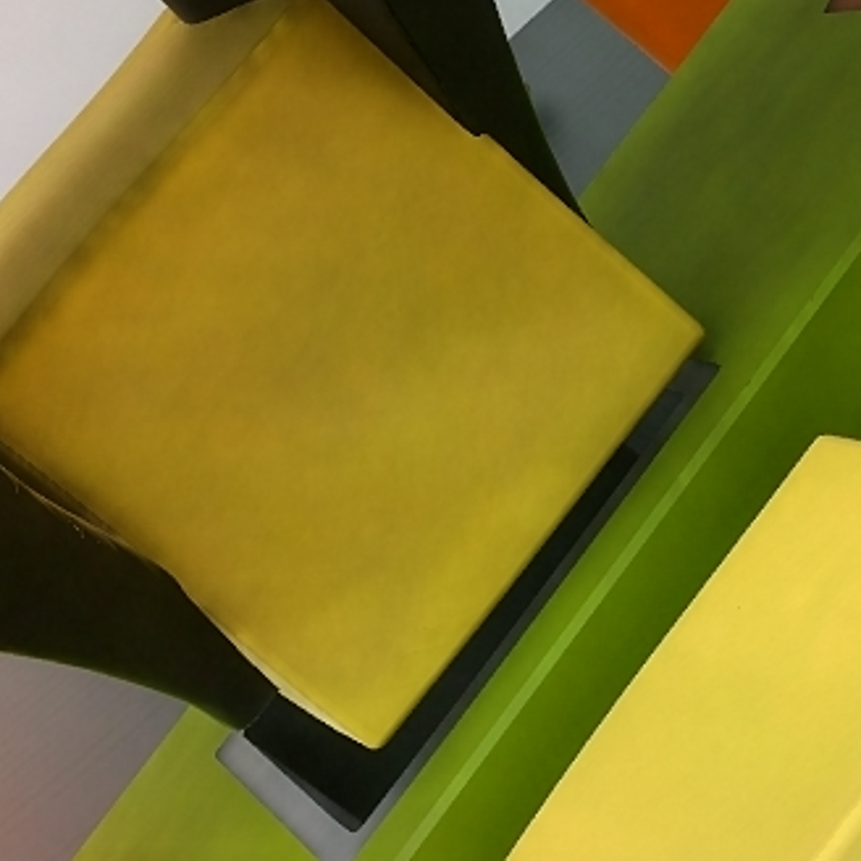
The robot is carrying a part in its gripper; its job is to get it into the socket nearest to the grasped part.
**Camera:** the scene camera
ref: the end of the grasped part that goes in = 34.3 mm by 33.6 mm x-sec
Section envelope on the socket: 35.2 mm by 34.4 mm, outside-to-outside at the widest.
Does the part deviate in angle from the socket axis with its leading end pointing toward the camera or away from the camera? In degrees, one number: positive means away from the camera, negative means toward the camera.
3.7
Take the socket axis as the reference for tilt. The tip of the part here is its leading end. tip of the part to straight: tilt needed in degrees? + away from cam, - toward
-3.7°
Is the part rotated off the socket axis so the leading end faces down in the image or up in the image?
Down
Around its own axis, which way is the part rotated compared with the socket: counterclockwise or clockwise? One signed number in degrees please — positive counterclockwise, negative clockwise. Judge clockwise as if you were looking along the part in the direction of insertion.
2.4
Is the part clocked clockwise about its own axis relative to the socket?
No
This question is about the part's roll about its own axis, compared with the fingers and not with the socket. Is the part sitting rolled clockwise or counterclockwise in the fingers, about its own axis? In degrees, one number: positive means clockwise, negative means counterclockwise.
1.8
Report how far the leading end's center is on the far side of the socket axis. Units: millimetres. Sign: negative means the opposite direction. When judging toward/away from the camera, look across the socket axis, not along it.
-2
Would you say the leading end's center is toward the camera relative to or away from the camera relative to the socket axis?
Toward
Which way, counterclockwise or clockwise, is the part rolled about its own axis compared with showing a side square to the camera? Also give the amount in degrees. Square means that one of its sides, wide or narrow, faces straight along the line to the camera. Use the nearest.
Counterclockwise, 7.5 degrees
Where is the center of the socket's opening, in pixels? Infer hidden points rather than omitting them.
(449, 575)
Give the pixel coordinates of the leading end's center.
(457, 507)
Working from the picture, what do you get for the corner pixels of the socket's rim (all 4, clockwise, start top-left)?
(529, 353), (687, 393), (354, 838), (240, 733)
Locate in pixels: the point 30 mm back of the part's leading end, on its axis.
(128, 222)
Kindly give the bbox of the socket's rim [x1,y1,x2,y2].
[240, 353, 687, 838]
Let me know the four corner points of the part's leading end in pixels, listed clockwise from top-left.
(521, 298), (712, 333), (380, 759), (228, 664)
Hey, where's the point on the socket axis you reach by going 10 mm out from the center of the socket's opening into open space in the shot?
(338, 489)
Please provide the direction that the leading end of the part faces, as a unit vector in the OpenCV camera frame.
[0.67, 0.64, 0.37]
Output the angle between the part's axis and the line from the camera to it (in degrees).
69.4 degrees
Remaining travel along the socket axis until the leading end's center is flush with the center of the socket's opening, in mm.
3 mm
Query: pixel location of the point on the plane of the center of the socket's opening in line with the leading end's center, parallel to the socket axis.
(492, 534)
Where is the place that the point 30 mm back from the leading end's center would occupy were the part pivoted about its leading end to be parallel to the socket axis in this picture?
(110, 234)
